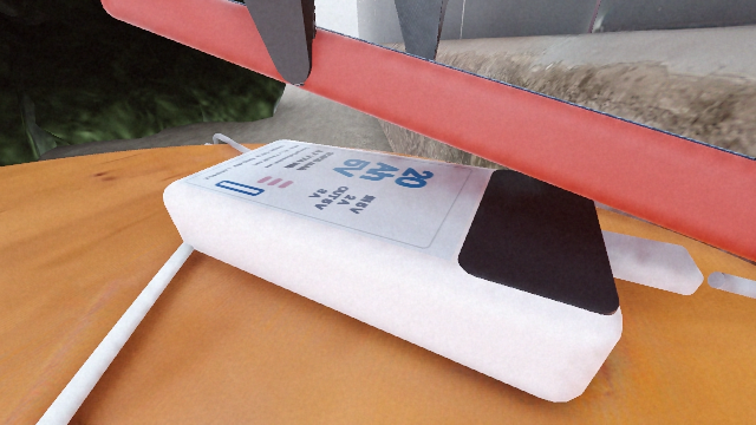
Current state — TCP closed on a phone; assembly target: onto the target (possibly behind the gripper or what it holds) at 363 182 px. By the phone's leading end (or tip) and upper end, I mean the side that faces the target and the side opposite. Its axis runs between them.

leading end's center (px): (428, 108)
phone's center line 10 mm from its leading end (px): (441, 71)
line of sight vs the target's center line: 65°
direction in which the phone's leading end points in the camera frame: [-0.26, 0.83, 0.49]
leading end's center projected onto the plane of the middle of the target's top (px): (424, 189)
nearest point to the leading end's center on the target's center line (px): (357, 106)
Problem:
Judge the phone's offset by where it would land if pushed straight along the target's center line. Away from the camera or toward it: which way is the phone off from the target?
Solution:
toward
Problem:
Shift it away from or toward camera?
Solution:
Away
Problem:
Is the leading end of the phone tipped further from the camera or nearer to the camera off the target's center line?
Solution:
nearer
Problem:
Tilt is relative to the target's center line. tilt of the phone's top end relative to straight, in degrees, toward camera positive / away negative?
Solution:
-2°
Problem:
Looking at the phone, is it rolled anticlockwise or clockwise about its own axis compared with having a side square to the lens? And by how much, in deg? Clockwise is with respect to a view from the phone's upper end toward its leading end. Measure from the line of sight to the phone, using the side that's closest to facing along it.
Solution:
clockwise, 14°
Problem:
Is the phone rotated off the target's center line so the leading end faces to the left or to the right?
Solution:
left
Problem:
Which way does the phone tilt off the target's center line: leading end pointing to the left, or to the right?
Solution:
left
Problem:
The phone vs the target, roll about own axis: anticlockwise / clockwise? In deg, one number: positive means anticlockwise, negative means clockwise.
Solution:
1
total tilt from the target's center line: 17°
